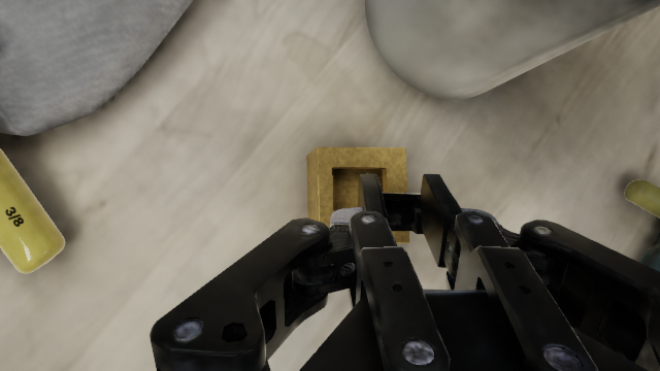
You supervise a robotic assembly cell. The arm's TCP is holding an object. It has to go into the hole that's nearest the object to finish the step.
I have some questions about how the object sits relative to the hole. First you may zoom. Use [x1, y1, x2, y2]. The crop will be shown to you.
[300, 120, 480, 300]
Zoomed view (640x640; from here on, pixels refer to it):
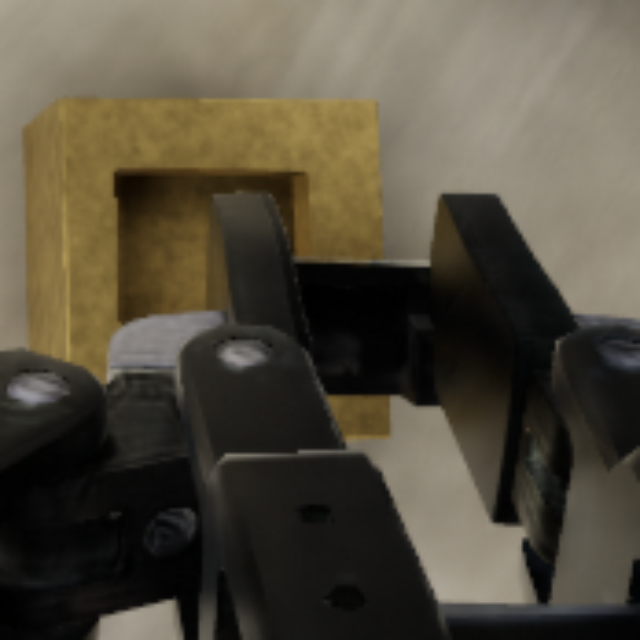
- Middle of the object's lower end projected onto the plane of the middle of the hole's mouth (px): (297, 326)
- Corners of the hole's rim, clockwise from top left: (114, 168), (309, 168), (314, 322), (119, 328)

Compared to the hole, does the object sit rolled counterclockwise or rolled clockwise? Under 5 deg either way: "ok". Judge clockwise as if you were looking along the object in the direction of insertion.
ok

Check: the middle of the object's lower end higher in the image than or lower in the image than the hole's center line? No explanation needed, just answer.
Lower

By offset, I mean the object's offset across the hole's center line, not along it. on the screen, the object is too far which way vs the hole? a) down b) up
a

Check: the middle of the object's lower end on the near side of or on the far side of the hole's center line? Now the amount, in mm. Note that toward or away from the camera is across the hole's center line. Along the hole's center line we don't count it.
Far side, 9.8 mm

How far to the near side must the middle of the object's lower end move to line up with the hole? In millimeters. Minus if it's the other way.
+9.8
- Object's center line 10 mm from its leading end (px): (352, 342)
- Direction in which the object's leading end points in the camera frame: [-0.02, -0.12, 0.99]

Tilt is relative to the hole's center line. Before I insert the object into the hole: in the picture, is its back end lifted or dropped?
Dropped

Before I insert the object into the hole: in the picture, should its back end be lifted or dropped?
Lifted
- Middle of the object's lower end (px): (337, 326)

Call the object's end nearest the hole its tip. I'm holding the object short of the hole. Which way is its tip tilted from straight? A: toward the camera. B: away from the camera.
B

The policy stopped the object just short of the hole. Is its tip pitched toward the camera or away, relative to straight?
Its tip is pitched away from the camera.
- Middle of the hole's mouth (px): (216, 246)
